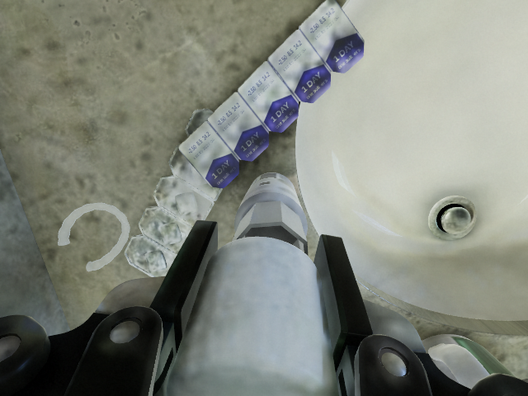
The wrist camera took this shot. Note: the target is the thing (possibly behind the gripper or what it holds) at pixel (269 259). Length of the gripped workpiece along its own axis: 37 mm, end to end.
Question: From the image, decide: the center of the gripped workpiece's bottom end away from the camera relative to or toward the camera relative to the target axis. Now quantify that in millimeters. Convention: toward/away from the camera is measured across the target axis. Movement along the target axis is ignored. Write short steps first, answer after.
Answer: Leading end at [262, 279], target at [269, 259]
Gap along the axis ≈ 13.4 mm
Pushed straight on, it lands at [264, 260]
Its miss has a component of 0.7 px away from the camera
Scale that way ≈ 2.58 px/mm
Offset = 0.7 / 2.58 = 0.3 mm
Answer: 0.3 mm away

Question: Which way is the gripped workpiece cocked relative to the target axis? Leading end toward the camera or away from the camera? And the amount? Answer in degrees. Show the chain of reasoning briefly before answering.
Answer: If it were straight, the gripped workpiece would be seen about 29° from end-on
It's seen about 44° from end-on
Its tail end leans 44 - 29 = 15° away from the camera, so its leading end points toward the camera
Answer: 15° toward

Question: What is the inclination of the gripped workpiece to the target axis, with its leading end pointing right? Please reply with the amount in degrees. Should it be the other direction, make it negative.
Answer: +1

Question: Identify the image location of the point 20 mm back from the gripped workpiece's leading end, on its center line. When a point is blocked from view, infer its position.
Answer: [256, 337]

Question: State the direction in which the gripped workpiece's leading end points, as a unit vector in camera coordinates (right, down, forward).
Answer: [0.08, -0.45, 0.89]

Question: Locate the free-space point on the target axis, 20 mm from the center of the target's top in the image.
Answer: [267, 290]

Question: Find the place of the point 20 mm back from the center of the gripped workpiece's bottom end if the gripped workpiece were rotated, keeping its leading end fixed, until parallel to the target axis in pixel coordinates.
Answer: [258, 321]

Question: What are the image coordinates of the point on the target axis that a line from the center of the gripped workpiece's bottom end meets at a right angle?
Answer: [268, 278]

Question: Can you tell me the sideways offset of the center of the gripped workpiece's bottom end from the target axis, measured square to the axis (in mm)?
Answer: 1.7
